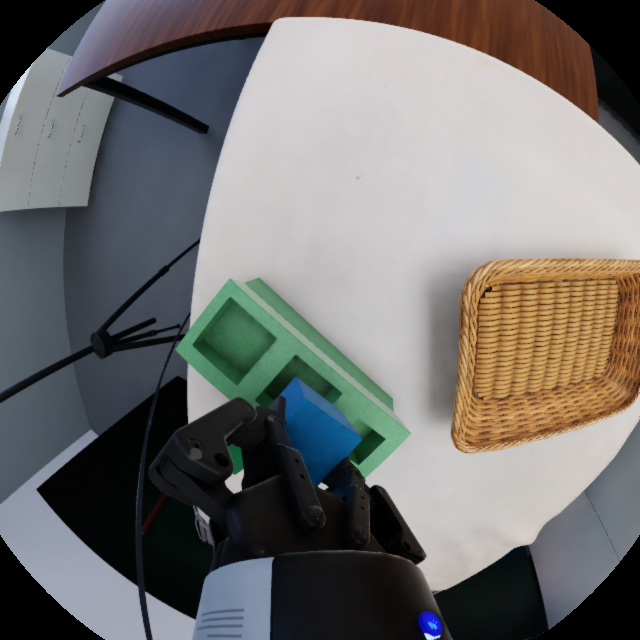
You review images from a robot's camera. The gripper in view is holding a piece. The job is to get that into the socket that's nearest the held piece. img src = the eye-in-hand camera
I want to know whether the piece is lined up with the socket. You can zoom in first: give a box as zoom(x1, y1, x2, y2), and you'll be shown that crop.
zoom(210, 310, 380, 480)
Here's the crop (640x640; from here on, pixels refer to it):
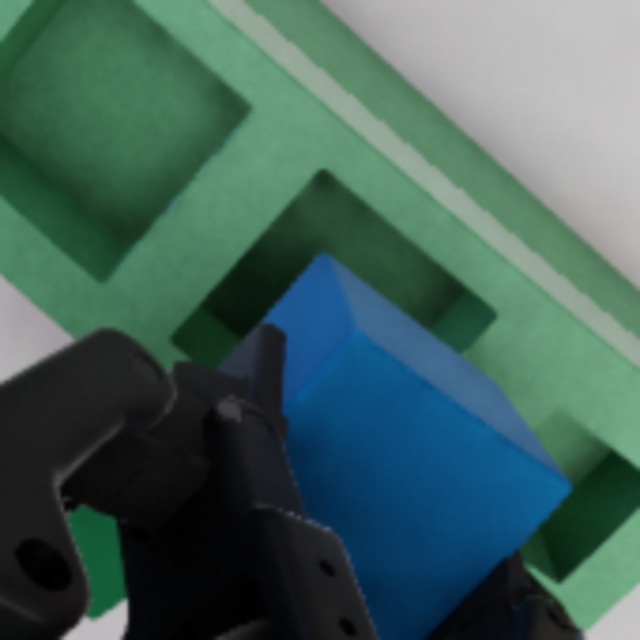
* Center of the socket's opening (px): [333, 330]
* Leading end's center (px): [335, 408]
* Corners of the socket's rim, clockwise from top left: [322, 165], [500, 314], [344, 476], [167, 340]
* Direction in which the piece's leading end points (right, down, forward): [-0.19, -0.05, 0.98]
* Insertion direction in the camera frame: [-0.06, -0.07, 1.00]
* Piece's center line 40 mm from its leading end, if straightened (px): [333, 506]
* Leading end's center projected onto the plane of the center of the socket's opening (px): [335, 390]
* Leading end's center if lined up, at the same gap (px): [332, 345]
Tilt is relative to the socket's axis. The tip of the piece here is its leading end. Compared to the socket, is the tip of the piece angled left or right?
Left.
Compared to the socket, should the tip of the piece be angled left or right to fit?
Right.
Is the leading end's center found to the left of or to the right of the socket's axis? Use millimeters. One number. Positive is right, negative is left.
0.9
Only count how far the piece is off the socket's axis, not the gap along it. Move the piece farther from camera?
No
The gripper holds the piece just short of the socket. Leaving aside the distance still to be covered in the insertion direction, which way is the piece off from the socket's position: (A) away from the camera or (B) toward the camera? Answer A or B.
A
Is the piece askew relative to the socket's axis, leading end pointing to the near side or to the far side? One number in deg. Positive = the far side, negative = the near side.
1.8
